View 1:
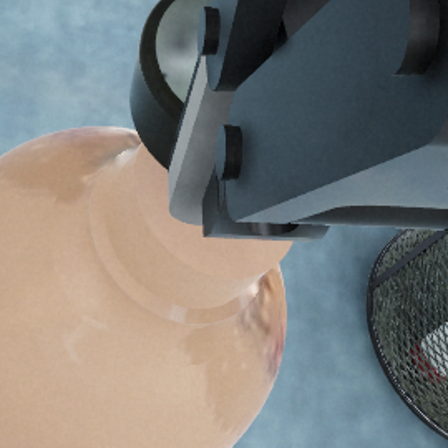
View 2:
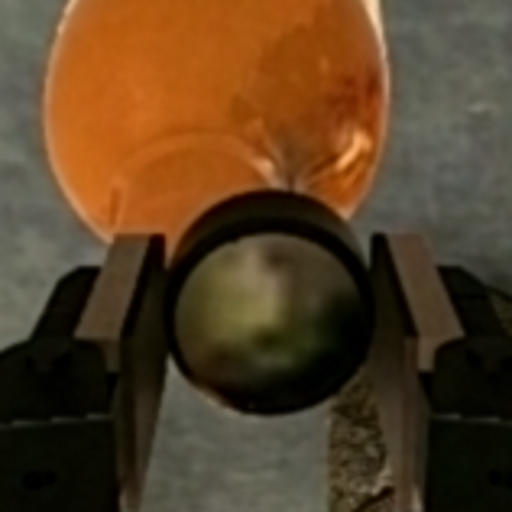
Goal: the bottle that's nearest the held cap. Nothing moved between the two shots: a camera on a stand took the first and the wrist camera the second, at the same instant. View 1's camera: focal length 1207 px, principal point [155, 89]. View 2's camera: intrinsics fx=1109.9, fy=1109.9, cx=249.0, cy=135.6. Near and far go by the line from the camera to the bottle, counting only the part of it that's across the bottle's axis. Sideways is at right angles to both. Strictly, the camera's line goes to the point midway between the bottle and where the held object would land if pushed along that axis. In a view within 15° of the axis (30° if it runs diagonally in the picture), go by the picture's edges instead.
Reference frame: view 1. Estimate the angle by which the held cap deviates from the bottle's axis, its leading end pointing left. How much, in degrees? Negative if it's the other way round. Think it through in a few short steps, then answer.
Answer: Leading end at [230, 110]
10 mm back along its center line: [242, 72]
If it were straight, that would be at [261, 75]
The difference has a component of 16.3 px left
At about 7.19 px/mm, that's 16.3 / 7.19 = 2.3 mm
Its back end leans asin(2.3 / 10) = 13° that way, so its leading end points right
Answer: -13
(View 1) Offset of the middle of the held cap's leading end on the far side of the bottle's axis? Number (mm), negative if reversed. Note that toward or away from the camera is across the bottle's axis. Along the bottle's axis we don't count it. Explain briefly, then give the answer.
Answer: View 1: leading end at [230, 110], bottle at [218, 192]
View 2: leading end at [268, 282], bottle at [195, 261]
Let g be the gap along the axis, d the offset away from view 1's camera, and s the offset to the right in view 1
s ≈ -6.9 mm
In view 1 it looks 9.7 mm out along the axis: 0.6 g + 0.8 d + 0.03 s = 9.7
In view 2 it looks 11.3 mm across the axis (right is positive): 0.86 d - 0.51 s = 11.3
Solving: g = 4.4 mm, d = 9.0 mm
Answer: +9.0
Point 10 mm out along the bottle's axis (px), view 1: [249, 161]
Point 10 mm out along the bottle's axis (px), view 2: [189, 302]
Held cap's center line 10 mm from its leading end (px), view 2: [267, 308]
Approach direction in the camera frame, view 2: [0.04, -0.51, 0.86]
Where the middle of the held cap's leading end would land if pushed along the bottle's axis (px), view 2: [269, 263]
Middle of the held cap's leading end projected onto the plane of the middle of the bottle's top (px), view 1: [216, 125]
